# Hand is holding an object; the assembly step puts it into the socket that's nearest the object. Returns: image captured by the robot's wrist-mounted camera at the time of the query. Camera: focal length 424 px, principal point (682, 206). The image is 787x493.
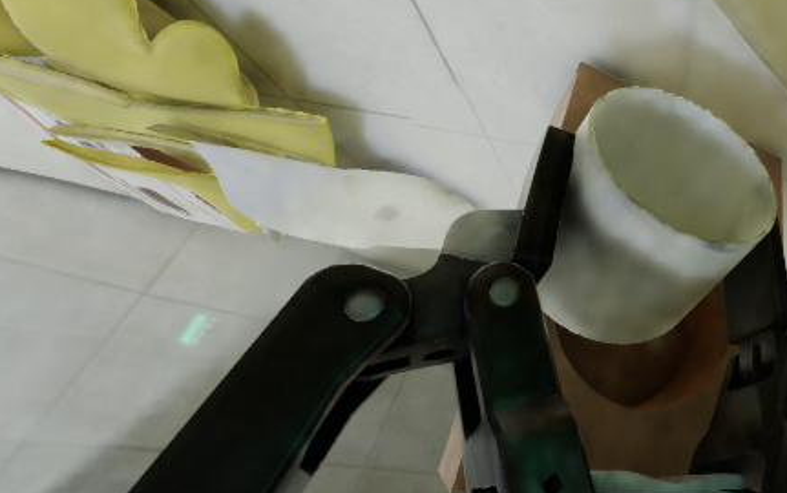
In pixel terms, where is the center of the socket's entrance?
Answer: (651, 311)
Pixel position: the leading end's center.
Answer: (609, 260)
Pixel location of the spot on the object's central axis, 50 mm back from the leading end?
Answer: (686, 168)
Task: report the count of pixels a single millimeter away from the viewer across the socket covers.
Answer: 2.6
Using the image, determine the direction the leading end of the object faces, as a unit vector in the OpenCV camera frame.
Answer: [-0.50, 0.55, 0.67]
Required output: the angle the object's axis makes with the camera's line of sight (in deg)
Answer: 36°
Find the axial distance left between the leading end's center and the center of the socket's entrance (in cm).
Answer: 0.69 cm
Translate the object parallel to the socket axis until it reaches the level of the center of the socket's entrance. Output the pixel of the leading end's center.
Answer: (602, 265)
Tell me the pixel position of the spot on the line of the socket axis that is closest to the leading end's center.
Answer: (660, 308)
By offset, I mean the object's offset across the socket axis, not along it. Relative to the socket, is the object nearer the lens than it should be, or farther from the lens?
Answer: Nearer
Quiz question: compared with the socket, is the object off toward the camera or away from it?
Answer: Toward it
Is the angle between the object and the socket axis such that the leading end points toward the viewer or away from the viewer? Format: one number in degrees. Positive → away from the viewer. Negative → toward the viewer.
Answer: -7
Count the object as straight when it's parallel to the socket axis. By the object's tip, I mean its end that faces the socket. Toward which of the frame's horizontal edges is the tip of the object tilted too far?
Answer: Toward the bottom edge
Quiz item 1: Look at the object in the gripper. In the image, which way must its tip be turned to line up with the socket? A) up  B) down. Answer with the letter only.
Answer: A
